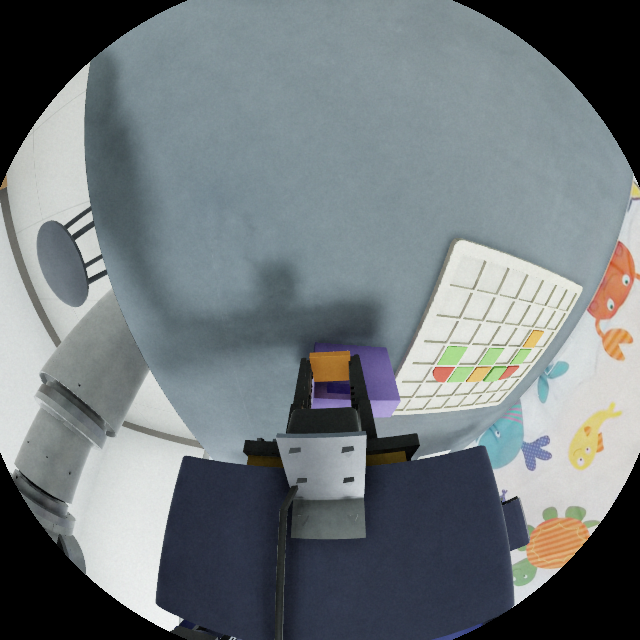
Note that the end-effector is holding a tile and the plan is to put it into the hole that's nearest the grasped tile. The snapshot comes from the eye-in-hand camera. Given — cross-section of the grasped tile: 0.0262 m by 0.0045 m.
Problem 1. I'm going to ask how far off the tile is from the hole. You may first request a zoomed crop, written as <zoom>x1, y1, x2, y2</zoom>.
<zoom>270, 310, 390, 430</zoom>
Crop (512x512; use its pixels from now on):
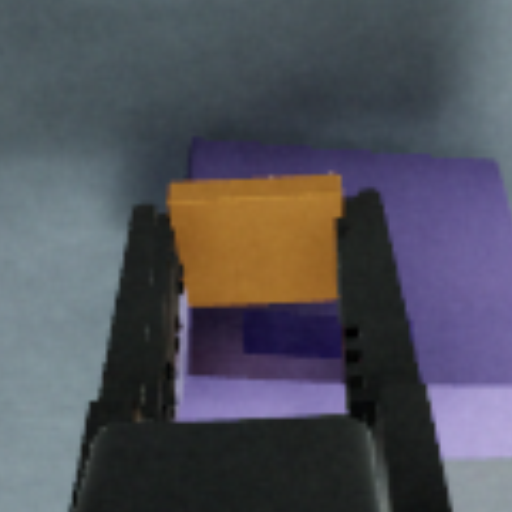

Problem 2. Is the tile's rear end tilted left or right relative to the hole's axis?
Left

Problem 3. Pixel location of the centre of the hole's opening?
[330, 336]

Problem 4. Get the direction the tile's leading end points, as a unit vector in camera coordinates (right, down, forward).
[0.10, 0.78, 0.61]

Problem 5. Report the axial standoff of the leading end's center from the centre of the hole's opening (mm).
9 mm

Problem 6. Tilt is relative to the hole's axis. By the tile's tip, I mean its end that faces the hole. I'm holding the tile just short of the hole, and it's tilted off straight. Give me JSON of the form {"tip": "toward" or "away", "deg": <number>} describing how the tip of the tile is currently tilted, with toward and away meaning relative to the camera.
{"tip": "away", "deg": 4.0}

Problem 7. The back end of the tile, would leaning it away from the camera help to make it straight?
Yes

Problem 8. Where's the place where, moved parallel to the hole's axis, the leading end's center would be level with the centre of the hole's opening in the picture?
[258, 323]

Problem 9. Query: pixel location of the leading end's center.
[265, 294]

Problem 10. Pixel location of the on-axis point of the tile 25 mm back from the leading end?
[254, 193]

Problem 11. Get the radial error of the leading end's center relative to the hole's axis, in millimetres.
13 mm
